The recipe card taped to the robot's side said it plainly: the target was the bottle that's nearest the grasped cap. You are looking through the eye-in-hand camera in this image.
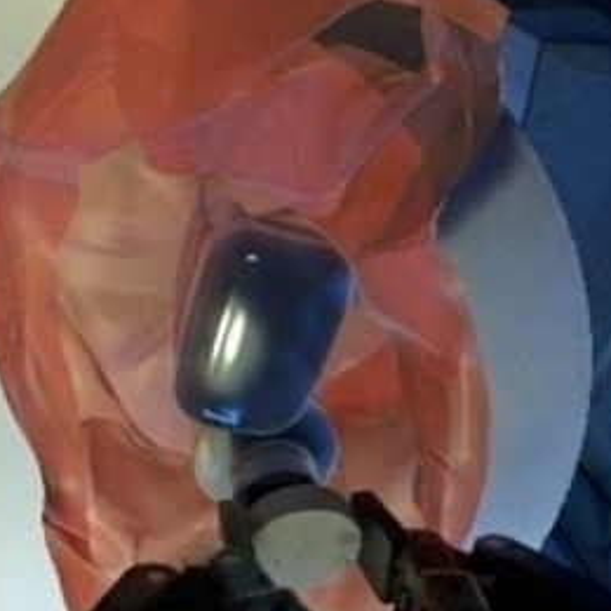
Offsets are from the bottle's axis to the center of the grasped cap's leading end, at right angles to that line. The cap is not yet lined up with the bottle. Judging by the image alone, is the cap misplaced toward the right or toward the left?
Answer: Toward the right
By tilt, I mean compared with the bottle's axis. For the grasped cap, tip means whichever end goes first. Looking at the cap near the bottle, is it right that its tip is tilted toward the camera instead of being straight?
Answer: No
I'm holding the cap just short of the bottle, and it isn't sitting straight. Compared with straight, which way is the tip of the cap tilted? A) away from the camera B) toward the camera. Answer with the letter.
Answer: A
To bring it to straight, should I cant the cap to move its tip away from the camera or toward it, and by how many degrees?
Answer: Tip toward the camera, 5°
